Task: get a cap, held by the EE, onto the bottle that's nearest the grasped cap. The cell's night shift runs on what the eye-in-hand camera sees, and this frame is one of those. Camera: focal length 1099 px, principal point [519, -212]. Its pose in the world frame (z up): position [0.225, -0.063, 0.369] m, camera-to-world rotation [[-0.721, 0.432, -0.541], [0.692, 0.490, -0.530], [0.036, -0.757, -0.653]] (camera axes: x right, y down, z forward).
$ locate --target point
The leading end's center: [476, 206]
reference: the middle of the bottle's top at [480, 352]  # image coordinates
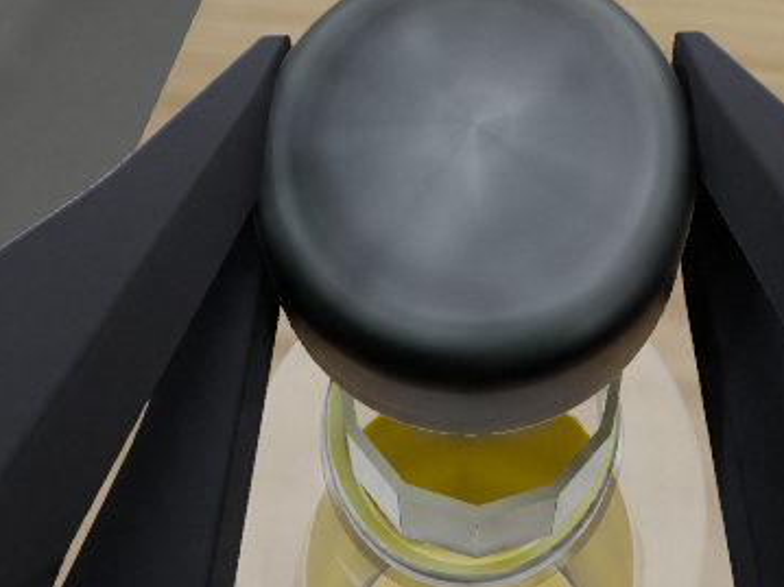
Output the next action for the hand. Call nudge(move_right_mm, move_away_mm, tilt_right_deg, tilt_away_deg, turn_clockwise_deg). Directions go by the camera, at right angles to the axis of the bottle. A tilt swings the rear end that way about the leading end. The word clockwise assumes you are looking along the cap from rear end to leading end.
nudge(0.9, 0.1, 1, 6, 0)
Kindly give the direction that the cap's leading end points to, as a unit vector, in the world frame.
[-0.08, -0.06, -0.99]
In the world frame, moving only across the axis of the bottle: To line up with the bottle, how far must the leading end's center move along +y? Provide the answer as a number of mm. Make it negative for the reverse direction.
0.5
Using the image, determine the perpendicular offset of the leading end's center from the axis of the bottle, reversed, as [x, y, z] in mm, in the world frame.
[-0.7, 0.5, 0.0]
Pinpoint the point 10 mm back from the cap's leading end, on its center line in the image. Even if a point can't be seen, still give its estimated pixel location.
[475, 163]
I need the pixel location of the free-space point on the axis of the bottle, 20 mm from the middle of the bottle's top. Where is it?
[483, 276]
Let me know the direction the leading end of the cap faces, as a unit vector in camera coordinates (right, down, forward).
[-0.02, 0.69, 0.73]
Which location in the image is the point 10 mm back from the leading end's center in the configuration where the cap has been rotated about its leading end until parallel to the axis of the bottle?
[478, 154]
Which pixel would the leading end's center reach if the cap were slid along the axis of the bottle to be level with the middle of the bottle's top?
[473, 352]
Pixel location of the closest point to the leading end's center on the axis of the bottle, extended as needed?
[485, 205]
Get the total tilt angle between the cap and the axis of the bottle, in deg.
6°
